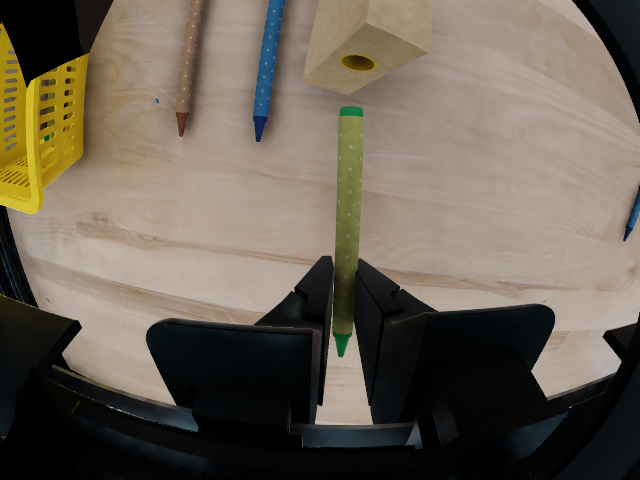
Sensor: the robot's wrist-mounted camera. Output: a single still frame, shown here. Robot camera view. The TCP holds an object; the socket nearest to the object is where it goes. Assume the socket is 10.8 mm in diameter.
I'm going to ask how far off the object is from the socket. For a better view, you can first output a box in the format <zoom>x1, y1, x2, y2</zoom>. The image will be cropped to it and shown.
<zoom>240, 50, 450, 260</zoom>
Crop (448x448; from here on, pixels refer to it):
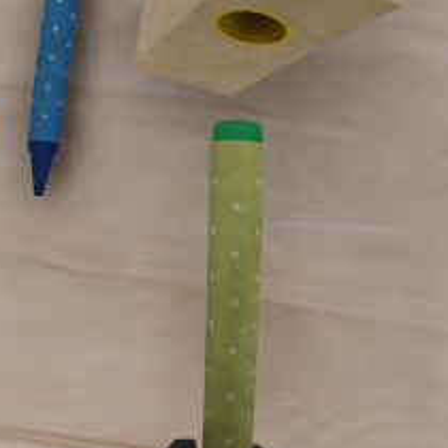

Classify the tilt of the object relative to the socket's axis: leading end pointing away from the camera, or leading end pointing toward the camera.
toward

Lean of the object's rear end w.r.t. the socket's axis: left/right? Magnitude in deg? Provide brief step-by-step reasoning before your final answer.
Leading end at (237, 124)
30 mm back along its center line: (232, 322)
If it were straight, that would be at (206, 322)
The difference has a component of 26.4 px right
At about 6.79 px/mm, that's 26.4 / 6.79 = 3.9 mm
Its rear end leans asin(3.9 / 30) = 7° that way, so its leading end points left
Answer: 7° right
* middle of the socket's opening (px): (251, 28)
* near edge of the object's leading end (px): (238, 120)
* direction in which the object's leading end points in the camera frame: [0.02, -0.96, -0.29]
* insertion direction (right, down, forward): [0.16, -0.98, -0.13]
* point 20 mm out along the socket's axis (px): (233, 145)
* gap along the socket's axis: 16.5 mm
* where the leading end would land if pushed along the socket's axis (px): (252, 28)
